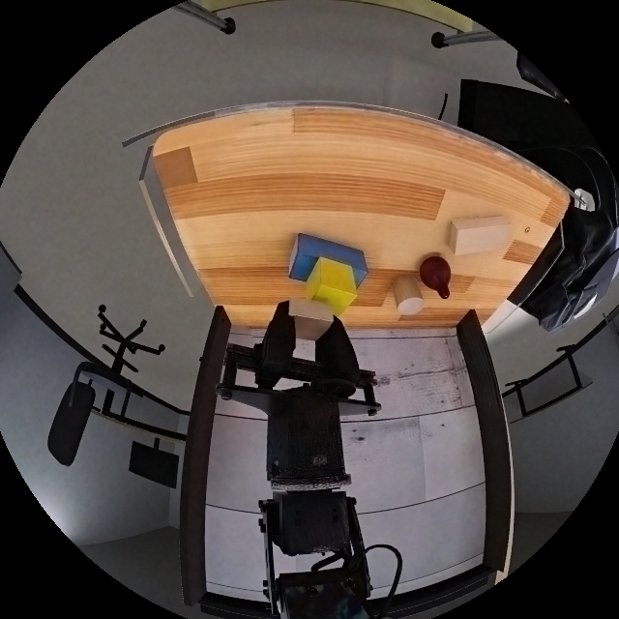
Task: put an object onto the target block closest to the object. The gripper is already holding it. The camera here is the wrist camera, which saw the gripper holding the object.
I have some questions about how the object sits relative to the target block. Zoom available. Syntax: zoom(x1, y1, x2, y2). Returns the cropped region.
zoom(230, 210, 410, 390)
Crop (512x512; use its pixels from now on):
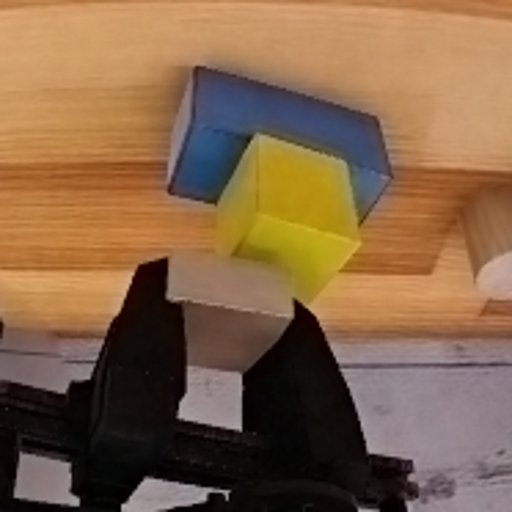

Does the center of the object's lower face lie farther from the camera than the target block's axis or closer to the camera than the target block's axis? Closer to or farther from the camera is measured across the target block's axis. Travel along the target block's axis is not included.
Farther

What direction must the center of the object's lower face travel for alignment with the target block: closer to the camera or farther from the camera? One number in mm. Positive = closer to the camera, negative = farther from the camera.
+4.5

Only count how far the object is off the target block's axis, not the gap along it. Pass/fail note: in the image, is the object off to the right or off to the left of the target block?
Off to the left

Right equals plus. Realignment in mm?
17.2 mm

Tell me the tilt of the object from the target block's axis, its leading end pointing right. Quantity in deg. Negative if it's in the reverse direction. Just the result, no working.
+1

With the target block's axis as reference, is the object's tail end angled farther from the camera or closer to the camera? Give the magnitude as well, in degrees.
Farther, 1 degree

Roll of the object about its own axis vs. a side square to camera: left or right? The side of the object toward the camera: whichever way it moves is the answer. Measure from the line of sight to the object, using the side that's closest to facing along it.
Right

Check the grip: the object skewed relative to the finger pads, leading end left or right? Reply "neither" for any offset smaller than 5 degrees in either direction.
neither

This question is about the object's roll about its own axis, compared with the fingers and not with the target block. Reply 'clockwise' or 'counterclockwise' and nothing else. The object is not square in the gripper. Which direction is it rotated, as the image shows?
counterclockwise

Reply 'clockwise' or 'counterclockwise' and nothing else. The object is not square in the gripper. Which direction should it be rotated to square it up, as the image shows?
clockwise

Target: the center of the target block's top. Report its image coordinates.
(285, 264)

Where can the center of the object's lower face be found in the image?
(218, 290)

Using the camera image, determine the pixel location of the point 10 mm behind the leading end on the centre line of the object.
(216, 324)

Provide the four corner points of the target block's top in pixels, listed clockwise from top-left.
(256, 213), (364, 243), (309, 307), (212, 284)

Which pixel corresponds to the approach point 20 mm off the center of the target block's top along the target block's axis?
(289, 332)

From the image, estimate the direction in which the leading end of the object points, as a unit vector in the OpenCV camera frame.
[0.02, -0.81, 0.58]

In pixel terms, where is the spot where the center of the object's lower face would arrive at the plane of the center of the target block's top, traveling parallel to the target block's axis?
(218, 276)

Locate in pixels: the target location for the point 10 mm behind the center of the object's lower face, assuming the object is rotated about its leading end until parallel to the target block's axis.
(217, 323)
